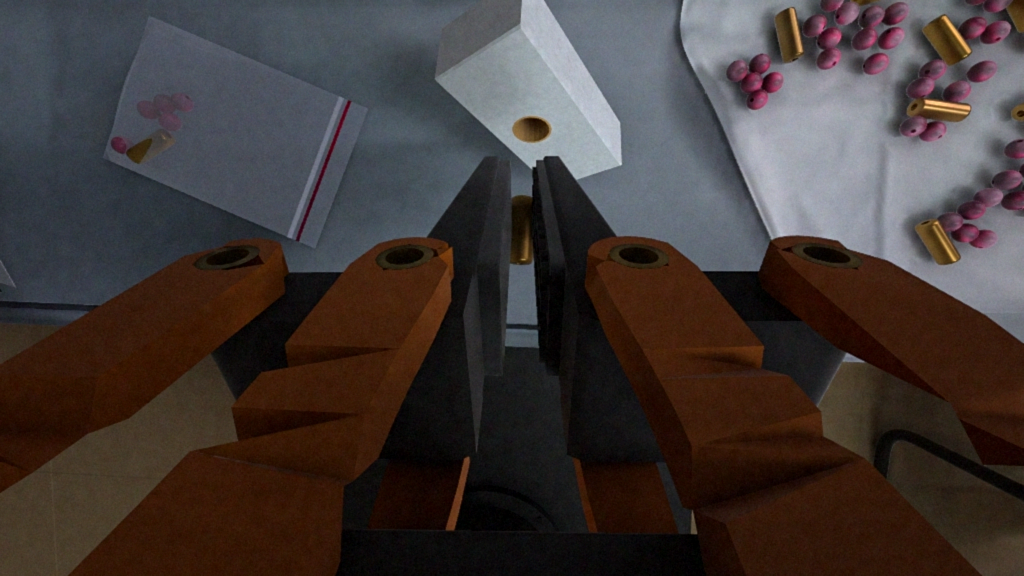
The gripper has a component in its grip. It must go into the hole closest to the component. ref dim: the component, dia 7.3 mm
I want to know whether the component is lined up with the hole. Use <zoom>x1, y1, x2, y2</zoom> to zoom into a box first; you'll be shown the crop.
<zoom>390, 50, 640, 300</zoom>
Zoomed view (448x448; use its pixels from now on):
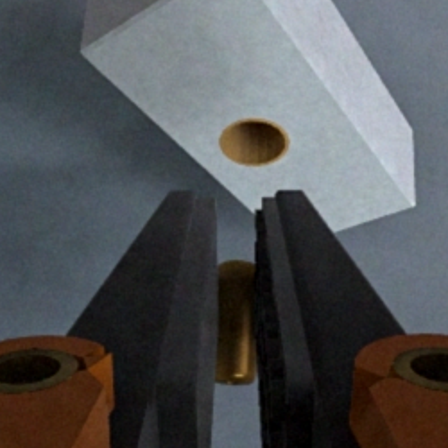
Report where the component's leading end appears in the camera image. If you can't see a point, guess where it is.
(238, 264)
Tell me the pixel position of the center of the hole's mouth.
(254, 143)
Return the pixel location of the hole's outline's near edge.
(255, 120)
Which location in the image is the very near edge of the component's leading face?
(238, 257)
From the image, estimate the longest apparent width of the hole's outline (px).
62 px
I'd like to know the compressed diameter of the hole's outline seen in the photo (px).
43 px
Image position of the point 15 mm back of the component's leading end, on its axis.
(234, 355)
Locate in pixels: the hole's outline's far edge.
(252, 164)
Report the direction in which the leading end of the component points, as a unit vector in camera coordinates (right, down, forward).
[0.04, -1.00, 0.06]
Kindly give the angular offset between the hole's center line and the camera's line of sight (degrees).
50°
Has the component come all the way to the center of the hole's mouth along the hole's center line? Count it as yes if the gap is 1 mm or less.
no
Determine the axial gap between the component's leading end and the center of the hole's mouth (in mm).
26.3 mm
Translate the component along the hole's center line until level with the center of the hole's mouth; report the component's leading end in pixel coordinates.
(245, 131)
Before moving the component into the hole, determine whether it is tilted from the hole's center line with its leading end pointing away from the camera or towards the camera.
towards
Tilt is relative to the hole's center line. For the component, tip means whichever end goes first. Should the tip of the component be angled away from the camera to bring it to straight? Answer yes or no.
yes
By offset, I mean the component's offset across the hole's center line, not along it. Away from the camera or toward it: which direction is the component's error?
Toward the camera.
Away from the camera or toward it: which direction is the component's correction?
Away from the camera.
